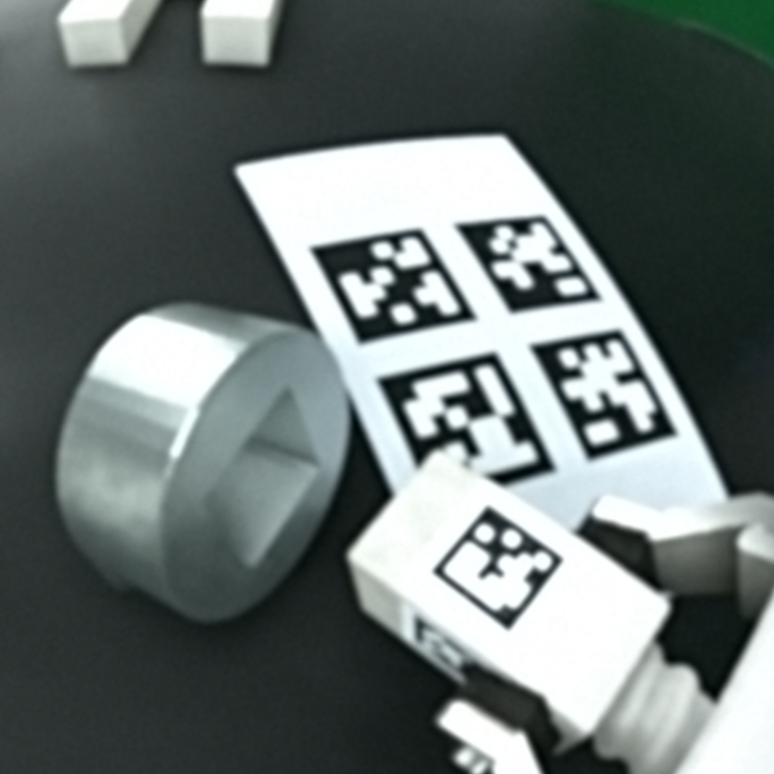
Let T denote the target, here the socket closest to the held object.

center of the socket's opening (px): [268, 482]
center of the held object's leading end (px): [397, 532]
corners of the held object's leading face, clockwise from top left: [436, 447], [437, 515], [361, 607], [346, 554]
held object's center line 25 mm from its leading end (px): [491, 597]
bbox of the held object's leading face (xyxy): [346, 447, 437, 607]
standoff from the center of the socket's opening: 29.8 mm
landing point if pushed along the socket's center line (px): [286, 484]
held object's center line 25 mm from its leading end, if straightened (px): [501, 580]
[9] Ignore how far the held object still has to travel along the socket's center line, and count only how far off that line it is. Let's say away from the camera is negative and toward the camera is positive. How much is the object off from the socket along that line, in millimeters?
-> -8.4 mm
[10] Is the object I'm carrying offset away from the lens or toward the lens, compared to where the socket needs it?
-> It's offset away from the lens.
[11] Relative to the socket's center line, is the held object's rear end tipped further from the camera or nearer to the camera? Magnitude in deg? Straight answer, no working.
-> 0 degrees
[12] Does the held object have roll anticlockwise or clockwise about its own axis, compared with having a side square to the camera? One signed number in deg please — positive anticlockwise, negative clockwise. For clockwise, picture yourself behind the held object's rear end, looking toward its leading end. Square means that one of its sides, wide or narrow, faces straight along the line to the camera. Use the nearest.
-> -20
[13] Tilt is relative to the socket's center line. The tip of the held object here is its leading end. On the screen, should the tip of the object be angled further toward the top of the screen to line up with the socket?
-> No
